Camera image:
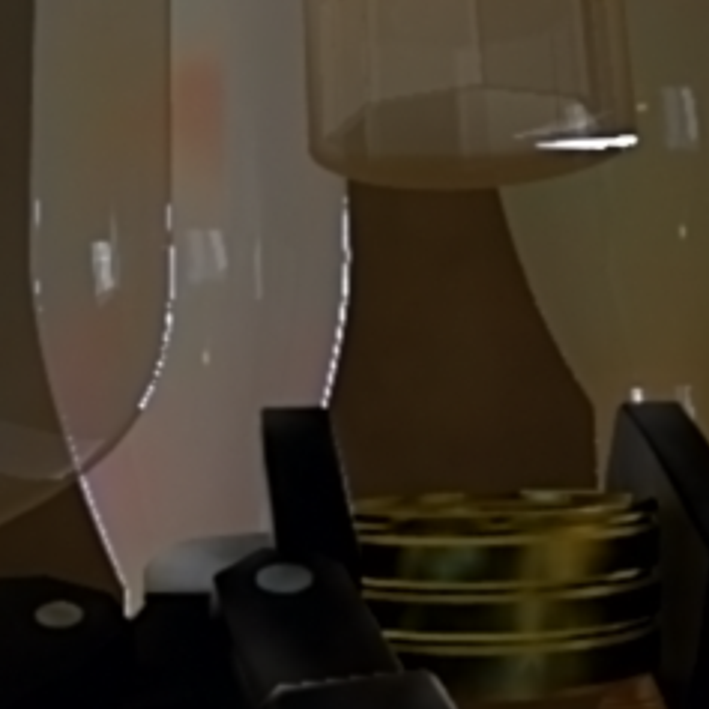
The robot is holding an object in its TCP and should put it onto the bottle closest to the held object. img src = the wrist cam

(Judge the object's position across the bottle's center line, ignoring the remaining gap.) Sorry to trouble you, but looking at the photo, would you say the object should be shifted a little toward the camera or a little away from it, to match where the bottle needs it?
toward
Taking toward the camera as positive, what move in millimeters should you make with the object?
15 mm
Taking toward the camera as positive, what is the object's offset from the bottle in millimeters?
-15 mm
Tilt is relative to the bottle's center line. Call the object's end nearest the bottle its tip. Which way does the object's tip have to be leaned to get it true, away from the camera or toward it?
Away
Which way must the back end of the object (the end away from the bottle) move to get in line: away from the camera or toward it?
Toward it
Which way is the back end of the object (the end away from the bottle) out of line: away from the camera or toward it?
Away from the camera
